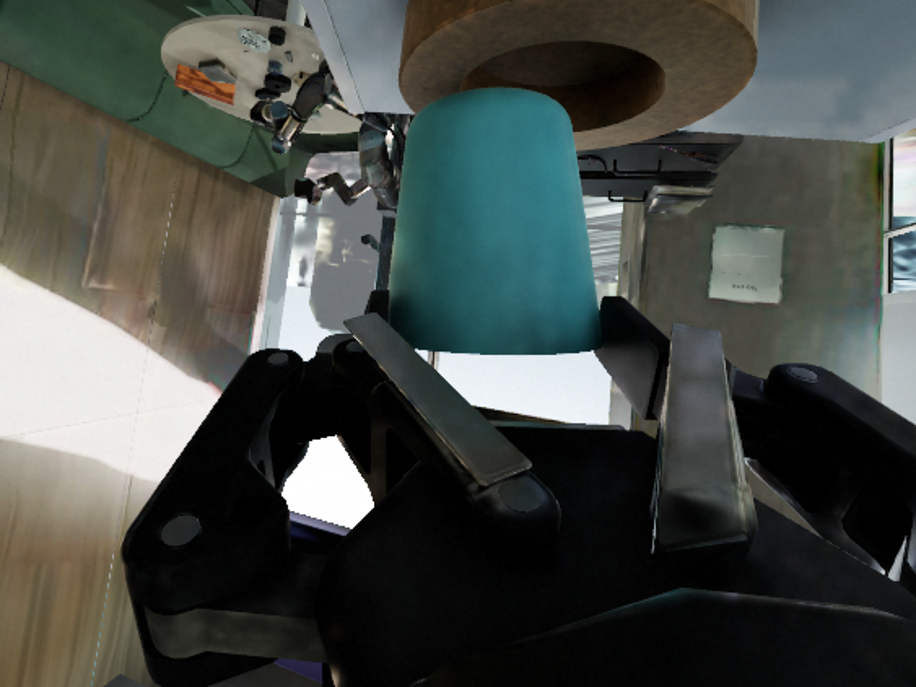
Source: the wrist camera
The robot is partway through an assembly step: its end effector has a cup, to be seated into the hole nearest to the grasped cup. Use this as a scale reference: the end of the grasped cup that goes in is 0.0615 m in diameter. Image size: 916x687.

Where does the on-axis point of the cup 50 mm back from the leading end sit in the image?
(487, 245)
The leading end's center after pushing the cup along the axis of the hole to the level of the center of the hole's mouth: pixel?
(487, 100)
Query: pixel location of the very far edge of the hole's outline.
(547, 133)
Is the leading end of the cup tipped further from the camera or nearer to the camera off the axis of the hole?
nearer
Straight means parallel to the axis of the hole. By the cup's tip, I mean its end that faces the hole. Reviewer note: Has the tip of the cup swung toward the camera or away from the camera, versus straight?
The tip has swung 5° toward the camera.
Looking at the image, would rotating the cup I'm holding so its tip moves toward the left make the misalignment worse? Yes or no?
Yes
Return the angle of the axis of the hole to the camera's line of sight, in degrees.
64°
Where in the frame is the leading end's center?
(486, 110)
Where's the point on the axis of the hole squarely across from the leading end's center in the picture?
(555, 106)
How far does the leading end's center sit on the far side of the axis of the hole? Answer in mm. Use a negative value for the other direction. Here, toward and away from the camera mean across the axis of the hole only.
3.2
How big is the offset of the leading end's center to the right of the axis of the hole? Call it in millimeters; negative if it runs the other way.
-23.9
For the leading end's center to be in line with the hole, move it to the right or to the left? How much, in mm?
right, 23.9 mm
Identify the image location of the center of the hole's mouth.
(556, 96)
